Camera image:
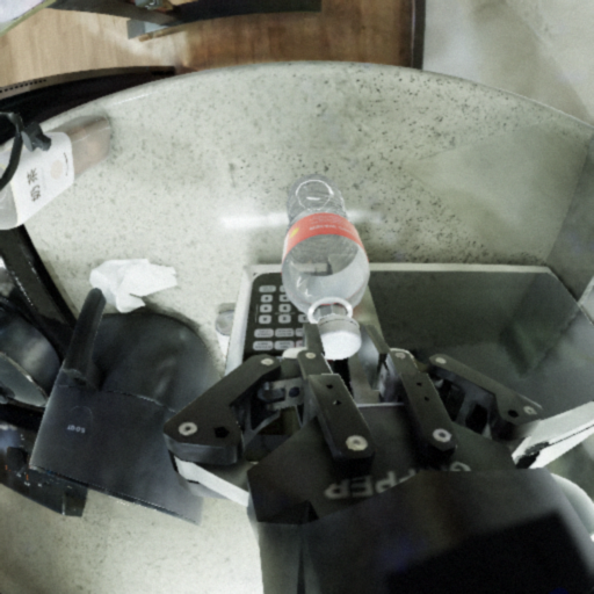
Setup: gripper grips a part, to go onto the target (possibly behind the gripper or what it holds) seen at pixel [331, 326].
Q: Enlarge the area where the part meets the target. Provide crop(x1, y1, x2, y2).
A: crop(280, 280, 400, 400)
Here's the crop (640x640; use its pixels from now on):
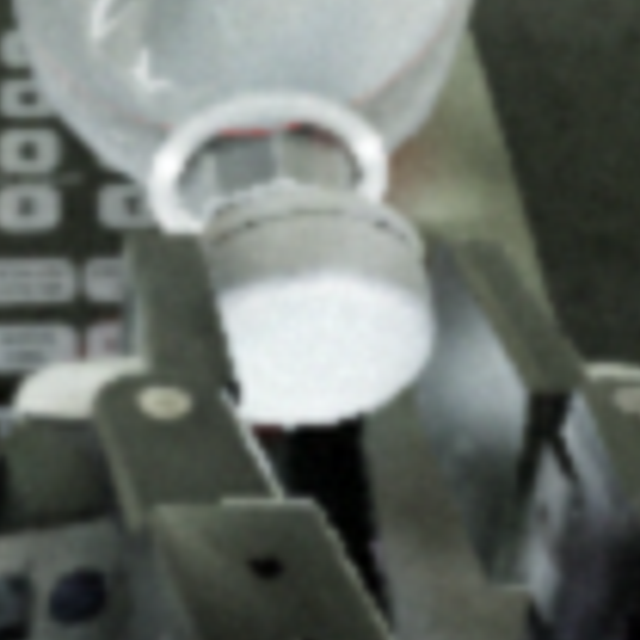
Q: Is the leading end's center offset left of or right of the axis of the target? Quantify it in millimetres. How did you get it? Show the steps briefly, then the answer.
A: Leading end at (299, 273), target at (275, 249)
Gap along the axis ≈ 6.6 mm
Pushed straight on, it lands at (293, 229)
Its miss has a component of 20.3 px right
Scale that way ≈ 8.74 px/mm
Offset = 20.3 / 8.74 = 2.3 mm
Answer: Right, 2.3 mm
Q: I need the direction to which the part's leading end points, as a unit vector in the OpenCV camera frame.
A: [-0.02, -0.68, 0.73]
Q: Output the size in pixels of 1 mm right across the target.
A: 8.7
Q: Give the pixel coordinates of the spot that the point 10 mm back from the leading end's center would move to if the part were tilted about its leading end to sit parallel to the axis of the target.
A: (309, 343)
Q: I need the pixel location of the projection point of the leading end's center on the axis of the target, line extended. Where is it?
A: (280, 293)
